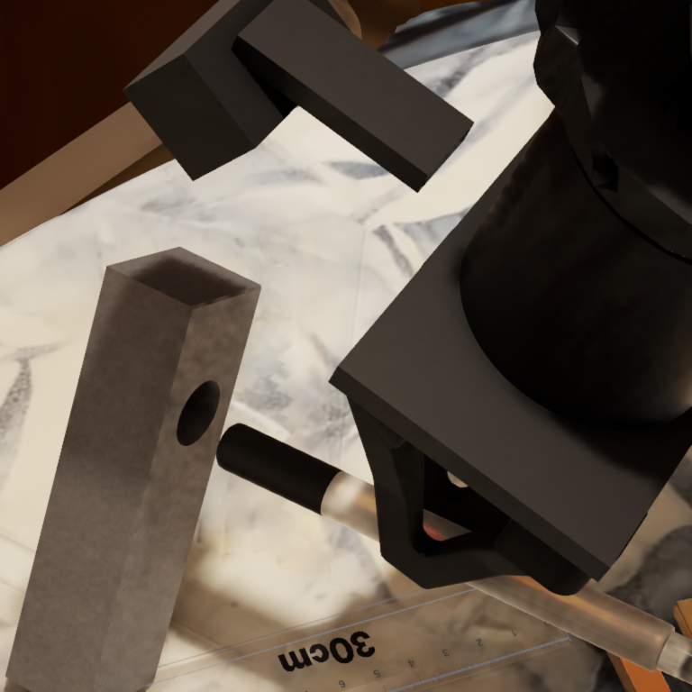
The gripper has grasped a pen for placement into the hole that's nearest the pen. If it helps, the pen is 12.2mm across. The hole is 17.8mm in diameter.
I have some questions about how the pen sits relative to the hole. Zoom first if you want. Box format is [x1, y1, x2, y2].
[90, 260, 430, 600]
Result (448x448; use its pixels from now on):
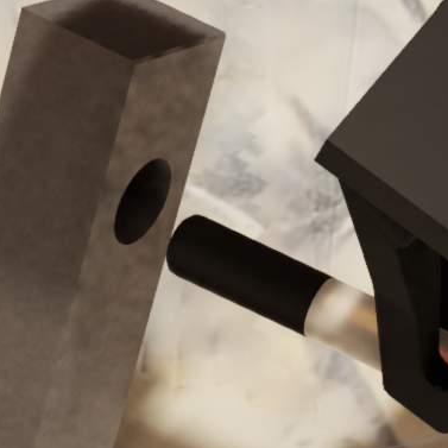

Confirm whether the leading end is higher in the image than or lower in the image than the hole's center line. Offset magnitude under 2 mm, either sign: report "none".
lower

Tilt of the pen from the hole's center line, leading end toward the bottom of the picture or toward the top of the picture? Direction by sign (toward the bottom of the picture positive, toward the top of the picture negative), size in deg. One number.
2

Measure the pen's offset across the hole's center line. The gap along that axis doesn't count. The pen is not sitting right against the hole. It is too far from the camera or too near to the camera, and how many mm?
Too near to the camera, by 2 mm.

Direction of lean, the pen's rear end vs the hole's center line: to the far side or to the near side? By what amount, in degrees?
4 deg to the far side

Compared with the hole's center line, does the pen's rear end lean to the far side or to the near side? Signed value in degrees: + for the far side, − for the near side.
4
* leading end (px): (179, 240)
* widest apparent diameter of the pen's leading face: 64 px
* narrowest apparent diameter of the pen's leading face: 22 px
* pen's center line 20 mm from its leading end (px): (271, 284)
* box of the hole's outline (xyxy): [114, 158, 171, 244]
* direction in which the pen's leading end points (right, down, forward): [-0.86, -0.39, 0.32]
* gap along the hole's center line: 12 mm
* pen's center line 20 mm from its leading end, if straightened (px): (267, 285)
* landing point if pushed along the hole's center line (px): (130, 215)
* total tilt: 5 deg
